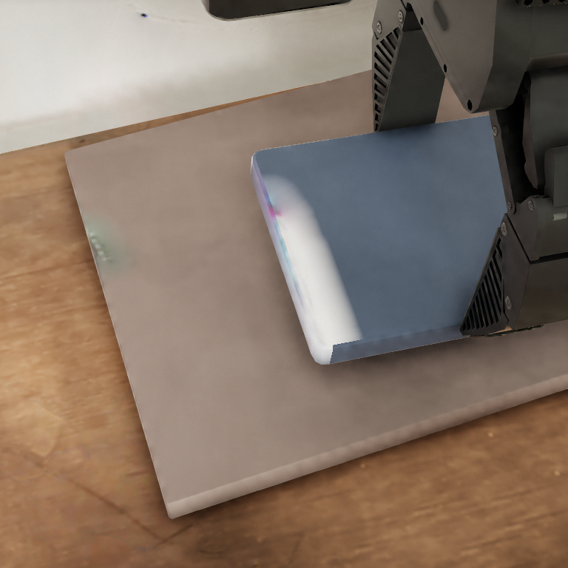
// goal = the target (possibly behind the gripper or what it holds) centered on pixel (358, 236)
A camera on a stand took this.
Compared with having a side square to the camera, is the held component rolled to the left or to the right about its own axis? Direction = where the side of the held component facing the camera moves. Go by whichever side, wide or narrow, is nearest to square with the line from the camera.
Right

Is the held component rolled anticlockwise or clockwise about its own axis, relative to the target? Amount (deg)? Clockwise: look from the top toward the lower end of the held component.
Clockwise, 3°

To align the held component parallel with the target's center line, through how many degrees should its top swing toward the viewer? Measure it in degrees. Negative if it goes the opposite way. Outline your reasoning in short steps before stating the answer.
Lower end at (445, 234)
10 mm back along its center line: (450, 220)
If it were straight, that would be at (447, 219)
The difference has a component of 1.0 px toward the viewer
At about 1.75 px/mm, that's 1.0 / 1.75 = 0.6 mm
Its top leans asin(0.6 / 10) = 3° that way, so its lower end points away from the viewer
Answer: -3

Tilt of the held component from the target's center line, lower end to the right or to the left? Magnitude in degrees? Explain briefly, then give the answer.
Lower end at (445, 234)
10 mm back along its center line: (450, 220)
If it were straight, that would be at (447, 219)
The difference has a component of 3.2 px to the right
At about 2.36 px/mm, that's 3.2 / 2.36 = 1.4 mm
Its top leans asin(1.4 / 10) = 8° that way, so its lower end points to the left
Answer: Left, 8°

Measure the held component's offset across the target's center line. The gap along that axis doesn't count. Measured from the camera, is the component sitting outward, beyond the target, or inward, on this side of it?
Inward

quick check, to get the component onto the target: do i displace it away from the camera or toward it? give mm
away from the camera, 10.1 mm
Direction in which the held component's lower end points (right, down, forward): [-0.10, 0.57, 0.82]
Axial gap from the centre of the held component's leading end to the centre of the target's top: 15.3 mm
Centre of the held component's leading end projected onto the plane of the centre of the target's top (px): (443, 257)
